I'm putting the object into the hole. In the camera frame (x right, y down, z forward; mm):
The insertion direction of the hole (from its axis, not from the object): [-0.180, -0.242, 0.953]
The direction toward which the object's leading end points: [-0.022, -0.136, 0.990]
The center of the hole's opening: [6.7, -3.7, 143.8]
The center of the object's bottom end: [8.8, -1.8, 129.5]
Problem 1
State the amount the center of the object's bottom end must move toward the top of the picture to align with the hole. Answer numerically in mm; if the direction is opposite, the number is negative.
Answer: -2

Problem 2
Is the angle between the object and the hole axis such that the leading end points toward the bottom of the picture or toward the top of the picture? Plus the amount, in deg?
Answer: 6° down

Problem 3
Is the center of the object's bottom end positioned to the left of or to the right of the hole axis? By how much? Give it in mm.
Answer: 1 mm left

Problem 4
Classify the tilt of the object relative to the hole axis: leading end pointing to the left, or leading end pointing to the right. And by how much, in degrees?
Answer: 9° right
